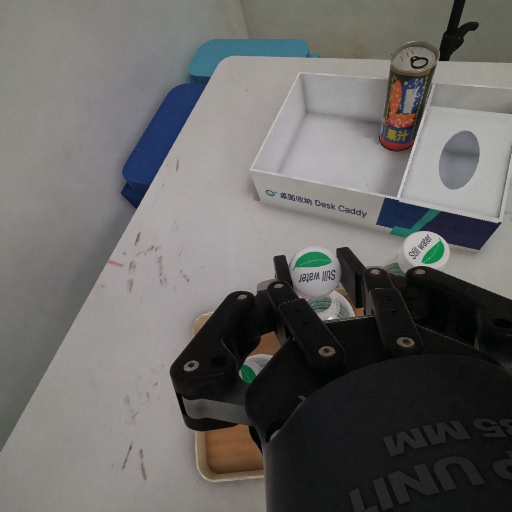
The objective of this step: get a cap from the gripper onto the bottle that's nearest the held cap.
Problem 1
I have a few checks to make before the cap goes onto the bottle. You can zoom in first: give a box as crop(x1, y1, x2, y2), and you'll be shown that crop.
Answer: crop(250, 220, 370, 340)
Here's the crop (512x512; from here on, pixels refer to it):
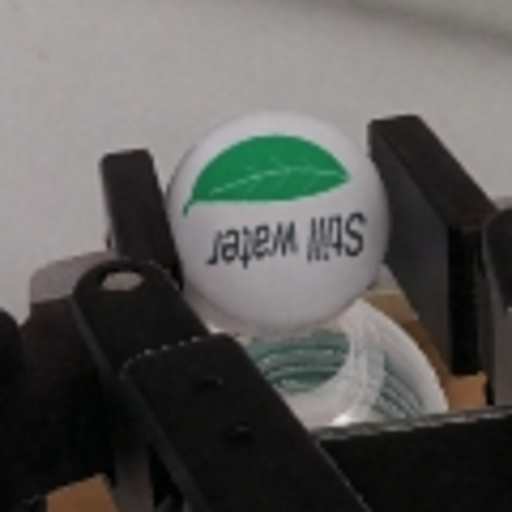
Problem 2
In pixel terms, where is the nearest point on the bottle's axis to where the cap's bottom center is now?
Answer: [273, 259]
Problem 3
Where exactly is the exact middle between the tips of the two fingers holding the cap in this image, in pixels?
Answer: [263, 198]
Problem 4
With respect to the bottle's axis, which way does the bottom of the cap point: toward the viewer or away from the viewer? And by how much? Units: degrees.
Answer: Away, 14.3°
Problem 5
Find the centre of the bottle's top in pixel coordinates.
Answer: [286, 332]
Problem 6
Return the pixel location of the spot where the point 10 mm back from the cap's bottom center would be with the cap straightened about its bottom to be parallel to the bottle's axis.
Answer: [260, 207]
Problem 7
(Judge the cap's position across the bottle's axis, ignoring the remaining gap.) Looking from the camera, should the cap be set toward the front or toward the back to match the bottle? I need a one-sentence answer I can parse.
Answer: It should be set toward the front.
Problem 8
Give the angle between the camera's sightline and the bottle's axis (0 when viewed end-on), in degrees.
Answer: 18.1°
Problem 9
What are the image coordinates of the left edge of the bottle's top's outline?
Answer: [212, 344]
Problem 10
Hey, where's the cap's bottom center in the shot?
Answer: [265, 233]
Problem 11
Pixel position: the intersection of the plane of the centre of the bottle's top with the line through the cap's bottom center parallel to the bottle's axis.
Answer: [280, 308]
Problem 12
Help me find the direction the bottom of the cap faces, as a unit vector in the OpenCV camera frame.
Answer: [0.06, 0.21, 0.98]
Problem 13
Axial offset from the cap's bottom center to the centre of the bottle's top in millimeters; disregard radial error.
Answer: 35 mm
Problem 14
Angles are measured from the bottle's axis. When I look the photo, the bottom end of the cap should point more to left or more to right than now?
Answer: right
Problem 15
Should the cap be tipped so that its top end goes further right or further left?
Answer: left
